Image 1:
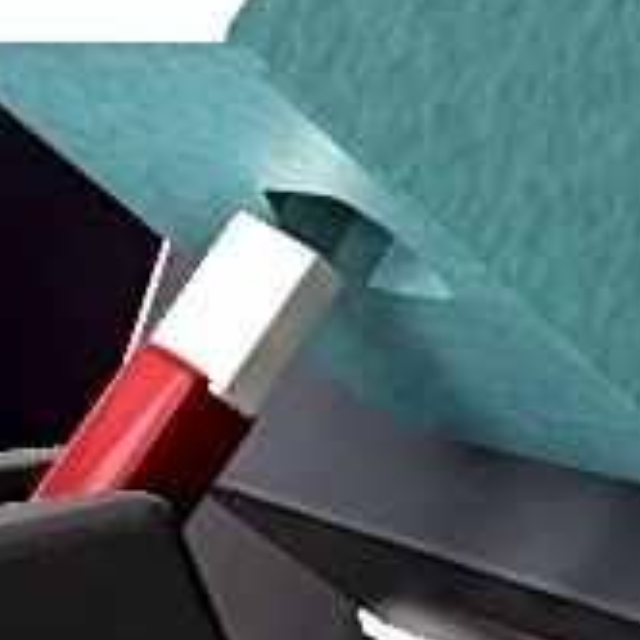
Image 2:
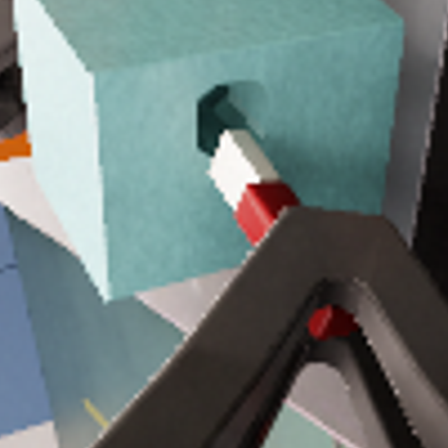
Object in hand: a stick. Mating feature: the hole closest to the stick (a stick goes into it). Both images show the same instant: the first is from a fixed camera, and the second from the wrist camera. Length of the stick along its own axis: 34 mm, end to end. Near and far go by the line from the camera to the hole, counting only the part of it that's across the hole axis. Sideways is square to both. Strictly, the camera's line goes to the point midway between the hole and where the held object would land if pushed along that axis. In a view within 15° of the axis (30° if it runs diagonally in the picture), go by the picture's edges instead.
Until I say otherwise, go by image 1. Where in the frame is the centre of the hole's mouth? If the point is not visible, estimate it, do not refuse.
(356, 244)
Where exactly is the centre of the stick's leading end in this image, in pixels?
(294, 243)
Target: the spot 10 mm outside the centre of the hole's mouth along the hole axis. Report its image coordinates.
(271, 381)
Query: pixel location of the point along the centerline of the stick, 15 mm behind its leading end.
(155, 443)
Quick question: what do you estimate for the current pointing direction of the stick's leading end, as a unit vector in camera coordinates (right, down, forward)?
[0.56, -0.83, 0.02]
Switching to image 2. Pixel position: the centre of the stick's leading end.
(227, 150)
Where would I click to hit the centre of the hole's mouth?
(232, 119)
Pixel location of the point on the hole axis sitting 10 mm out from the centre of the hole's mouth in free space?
(263, 156)
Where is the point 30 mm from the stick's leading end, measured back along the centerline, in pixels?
(330, 300)
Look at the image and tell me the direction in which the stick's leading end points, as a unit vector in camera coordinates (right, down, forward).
[-0.53, -0.69, 0.49]
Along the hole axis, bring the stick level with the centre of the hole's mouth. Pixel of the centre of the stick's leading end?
(223, 146)
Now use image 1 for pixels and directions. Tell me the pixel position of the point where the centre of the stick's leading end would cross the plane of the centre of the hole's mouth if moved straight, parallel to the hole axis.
(304, 227)
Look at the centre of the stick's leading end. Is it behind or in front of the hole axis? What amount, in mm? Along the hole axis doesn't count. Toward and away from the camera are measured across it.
behind, 3 mm
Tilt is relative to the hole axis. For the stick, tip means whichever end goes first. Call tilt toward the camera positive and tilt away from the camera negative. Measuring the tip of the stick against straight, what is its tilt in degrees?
+10°
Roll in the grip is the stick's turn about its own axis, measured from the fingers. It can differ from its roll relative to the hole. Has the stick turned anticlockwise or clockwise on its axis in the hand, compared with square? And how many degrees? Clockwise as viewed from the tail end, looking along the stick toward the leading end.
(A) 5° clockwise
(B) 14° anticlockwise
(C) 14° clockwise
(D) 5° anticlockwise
C
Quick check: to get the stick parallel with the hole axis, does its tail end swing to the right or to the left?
right
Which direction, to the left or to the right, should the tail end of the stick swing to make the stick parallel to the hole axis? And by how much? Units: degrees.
right, 3°
